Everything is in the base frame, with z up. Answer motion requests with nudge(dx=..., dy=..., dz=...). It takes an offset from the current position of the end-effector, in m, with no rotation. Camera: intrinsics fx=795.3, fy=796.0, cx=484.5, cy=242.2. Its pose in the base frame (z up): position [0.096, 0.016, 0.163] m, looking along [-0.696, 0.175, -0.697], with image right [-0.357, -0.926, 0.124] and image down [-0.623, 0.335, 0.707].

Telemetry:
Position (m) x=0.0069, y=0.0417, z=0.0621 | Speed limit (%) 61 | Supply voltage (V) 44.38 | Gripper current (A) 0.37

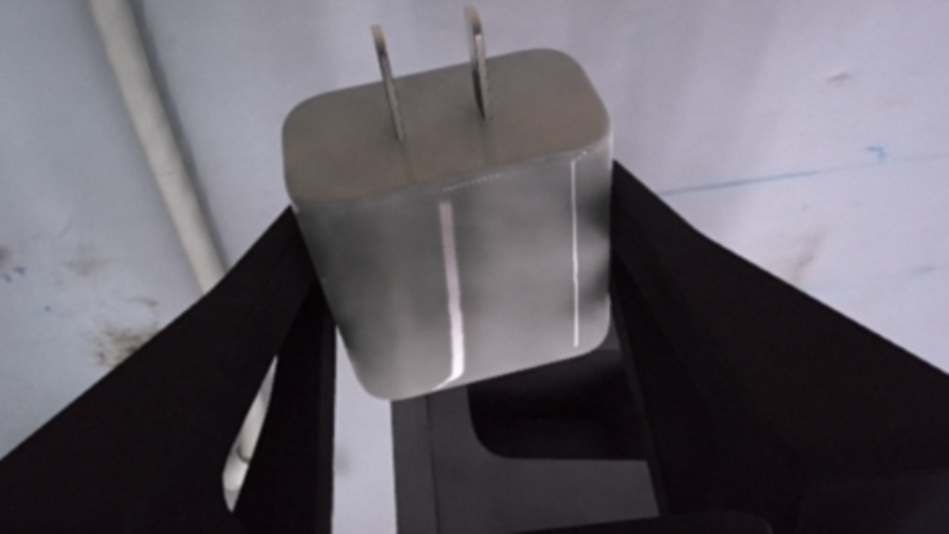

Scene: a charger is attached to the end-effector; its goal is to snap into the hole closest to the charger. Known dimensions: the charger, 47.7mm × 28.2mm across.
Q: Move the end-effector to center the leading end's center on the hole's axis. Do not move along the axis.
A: nudge(dx=-0.0184, dy=-0.0262, dz=-0.0067)
